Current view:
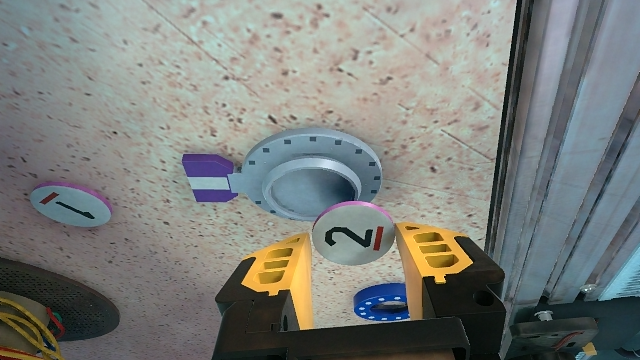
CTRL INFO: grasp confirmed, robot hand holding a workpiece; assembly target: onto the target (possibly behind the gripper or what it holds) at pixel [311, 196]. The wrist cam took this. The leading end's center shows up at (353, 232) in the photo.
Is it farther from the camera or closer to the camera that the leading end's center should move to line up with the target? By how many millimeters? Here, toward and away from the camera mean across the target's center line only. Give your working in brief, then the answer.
Leading end at (353, 232), target at (311, 196)
Gap along the axis ≈ 16.5 mm
Pushed straight on, it lands at (351, 204)
Its miss has a component of 9.4 px farther from the camera
Scale that way ≈ 1.13 px/mm
Offset = 9.4 / 1.13 = 8.3 mm
Answer: 8.3 mm closer
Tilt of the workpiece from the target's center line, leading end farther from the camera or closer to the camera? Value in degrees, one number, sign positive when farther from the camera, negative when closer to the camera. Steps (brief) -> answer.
Leading end at (353, 232)
10 mm back along its center line: (354, 247)
If it were straight, that would be at (354, 250)
The difference has a component of 2.9 px closer to the camera
At about 1.02 px/mm, that's 2.9 / 1.02 = 2.8 mm
Its tail end leans asin(2.8 / 10) = 16° that way, so its leading end points farther from the camera
Answer: +16
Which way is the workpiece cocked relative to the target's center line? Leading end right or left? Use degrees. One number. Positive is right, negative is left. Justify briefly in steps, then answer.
Leading end at (353, 232)
10 mm back along its center line: (354, 247)
If it were straight, that would be at (354, 250)
The difference has a component of 0.1 px left
At about 2.13 px/mm, that's 0.1 / 2.13 = 0.0 mm
Its tail end leans asin(0.0 / 10) = 0° that way
Answer: 0
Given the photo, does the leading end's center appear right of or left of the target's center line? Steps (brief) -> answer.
Leading end at (353, 232), target at (311, 196)
Gap along the axis ≈ 16.5 mm
Pushed straight on, it lands at (351, 204)
Its miss has a component of 38.9 px right
Scale that way ≈ 1.97 px/mm
Offset = 38.9 / 1.97 = 19.7 mm
Answer: Right
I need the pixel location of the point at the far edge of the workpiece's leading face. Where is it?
(352, 260)
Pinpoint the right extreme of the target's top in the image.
(359, 194)
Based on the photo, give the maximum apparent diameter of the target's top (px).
95
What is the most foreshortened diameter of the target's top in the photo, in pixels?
55
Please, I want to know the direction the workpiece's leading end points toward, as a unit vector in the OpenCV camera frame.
[0.01, -0.58, 0.81]
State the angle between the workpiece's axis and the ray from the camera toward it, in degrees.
43
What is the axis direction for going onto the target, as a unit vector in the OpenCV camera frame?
[-0.01, -0.79, 0.62]
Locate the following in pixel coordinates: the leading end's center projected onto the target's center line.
(311, 224)
